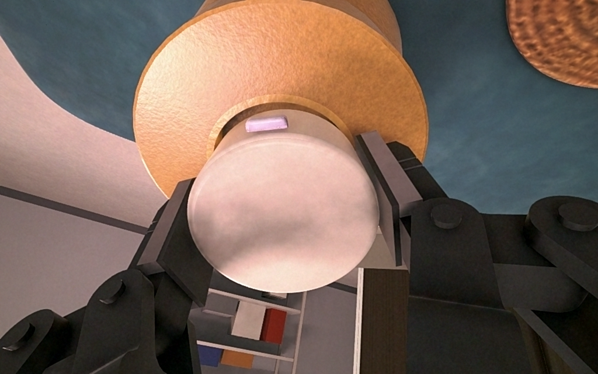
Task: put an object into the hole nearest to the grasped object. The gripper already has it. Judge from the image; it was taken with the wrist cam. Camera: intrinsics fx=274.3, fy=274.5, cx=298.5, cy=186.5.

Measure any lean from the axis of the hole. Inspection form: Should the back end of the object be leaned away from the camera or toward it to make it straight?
The back end should be leaned 13° away from the camera.
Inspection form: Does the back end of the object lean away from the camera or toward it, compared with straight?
The back end leans 13° toward the camera.
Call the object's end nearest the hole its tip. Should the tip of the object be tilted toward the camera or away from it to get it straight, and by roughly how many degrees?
Toward the camera, 13°
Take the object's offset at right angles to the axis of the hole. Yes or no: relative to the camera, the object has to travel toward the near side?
No
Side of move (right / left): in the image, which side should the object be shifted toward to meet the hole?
Left
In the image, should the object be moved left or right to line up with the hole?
Left
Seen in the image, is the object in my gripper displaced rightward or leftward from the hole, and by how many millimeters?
Rightward, 2.1 mm
